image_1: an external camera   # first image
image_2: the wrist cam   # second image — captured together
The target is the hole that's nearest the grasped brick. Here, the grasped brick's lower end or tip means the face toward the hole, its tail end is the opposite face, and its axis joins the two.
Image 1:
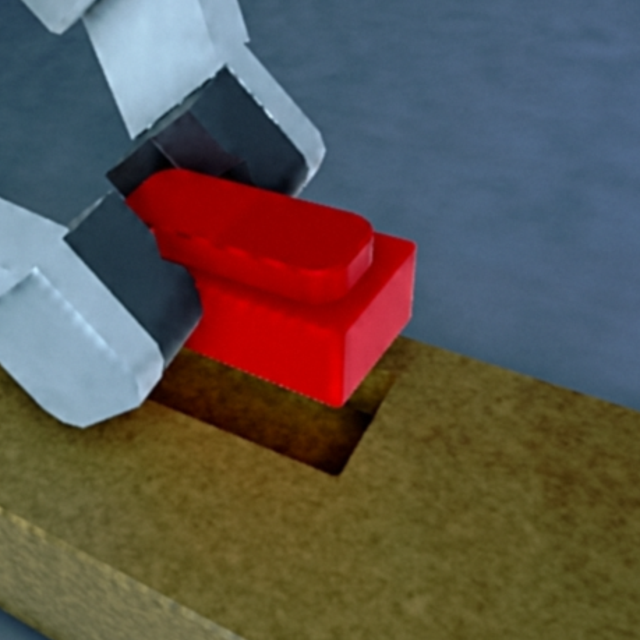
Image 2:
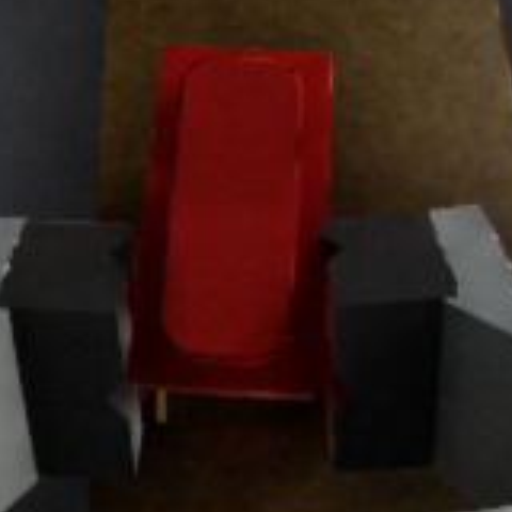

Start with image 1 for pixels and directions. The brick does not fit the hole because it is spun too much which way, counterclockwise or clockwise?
clockwise
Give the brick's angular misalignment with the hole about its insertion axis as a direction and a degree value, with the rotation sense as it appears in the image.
clockwise 5 deg
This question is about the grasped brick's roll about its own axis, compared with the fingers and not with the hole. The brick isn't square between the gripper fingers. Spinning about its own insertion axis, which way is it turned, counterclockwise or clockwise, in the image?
clockwise
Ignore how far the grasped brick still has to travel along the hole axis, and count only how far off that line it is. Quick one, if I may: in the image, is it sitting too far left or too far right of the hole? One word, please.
right
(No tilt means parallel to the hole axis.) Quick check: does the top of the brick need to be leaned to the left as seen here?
No.
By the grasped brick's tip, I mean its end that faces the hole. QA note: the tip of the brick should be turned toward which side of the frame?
Left
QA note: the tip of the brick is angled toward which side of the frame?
Right
